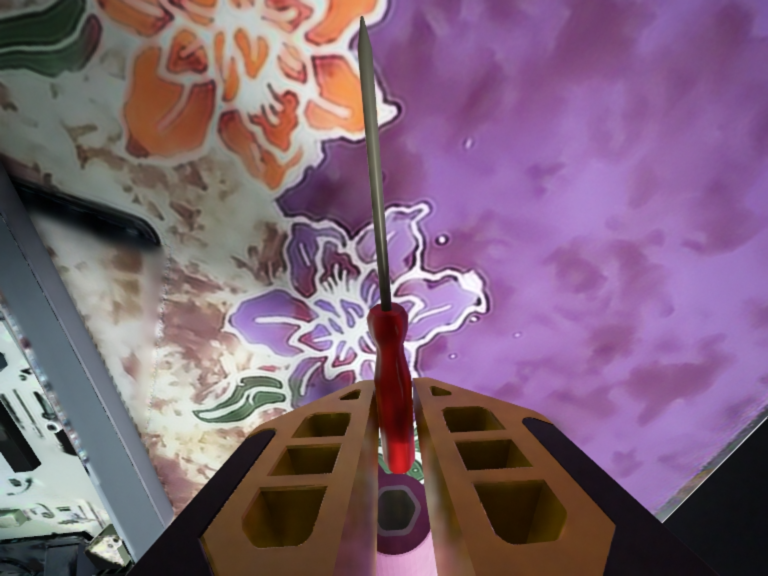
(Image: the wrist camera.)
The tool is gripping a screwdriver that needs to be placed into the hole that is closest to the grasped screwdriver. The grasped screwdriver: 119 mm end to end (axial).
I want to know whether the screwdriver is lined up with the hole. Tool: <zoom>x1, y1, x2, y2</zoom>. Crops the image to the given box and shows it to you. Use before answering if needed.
<zoom>310, 350, 510, 550</zoom>
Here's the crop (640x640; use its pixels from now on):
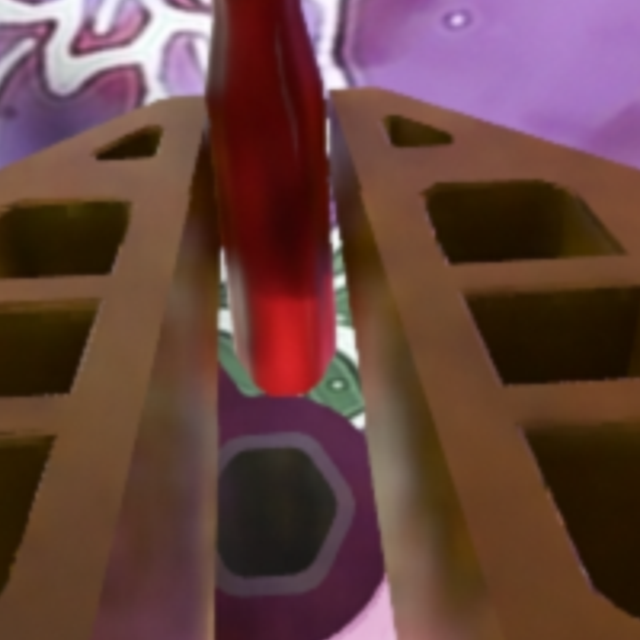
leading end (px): (287, 365)
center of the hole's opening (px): (269, 508)
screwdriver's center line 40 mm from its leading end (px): (260, 50)
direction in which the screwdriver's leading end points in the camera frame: [0.08, 0.93, 0.36]
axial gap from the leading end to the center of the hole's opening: 18.3 mm
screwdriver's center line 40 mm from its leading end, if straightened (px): (253, 35)
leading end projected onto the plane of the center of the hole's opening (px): (300, 491)

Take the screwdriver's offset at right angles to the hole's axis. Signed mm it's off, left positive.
-3.6 mm

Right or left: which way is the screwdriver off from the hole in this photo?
It's off to the right.

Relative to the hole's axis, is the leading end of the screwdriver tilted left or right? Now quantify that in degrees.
left, 1°

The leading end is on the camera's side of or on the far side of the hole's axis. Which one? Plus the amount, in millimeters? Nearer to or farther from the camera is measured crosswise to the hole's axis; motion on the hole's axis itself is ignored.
far side, 1.4 mm

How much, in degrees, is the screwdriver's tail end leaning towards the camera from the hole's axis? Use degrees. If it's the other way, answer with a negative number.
3
